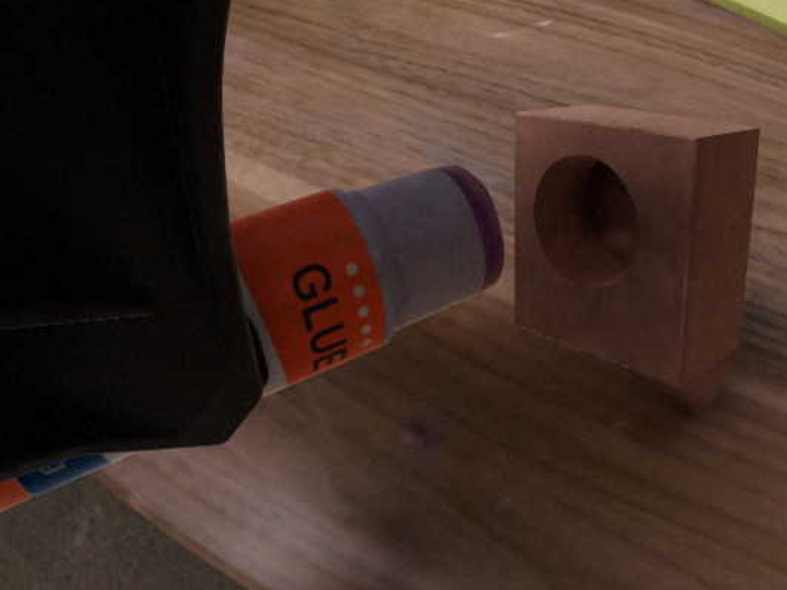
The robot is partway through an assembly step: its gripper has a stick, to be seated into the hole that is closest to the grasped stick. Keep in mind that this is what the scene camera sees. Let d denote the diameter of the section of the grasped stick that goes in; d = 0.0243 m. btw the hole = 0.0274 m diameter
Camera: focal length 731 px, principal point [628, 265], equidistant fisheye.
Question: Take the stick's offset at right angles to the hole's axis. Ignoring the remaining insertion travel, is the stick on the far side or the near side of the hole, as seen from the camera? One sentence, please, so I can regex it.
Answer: It is on the far side.

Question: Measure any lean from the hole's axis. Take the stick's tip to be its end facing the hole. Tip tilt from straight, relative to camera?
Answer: 12.5° toward the camera.

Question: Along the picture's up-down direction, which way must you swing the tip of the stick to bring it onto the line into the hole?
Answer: Downward

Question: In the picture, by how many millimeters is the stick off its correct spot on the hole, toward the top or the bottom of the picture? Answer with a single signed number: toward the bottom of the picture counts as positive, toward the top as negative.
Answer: -5.2 mm

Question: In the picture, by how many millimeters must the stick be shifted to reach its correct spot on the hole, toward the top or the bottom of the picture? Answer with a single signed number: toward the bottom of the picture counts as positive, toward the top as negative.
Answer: +5.2 mm
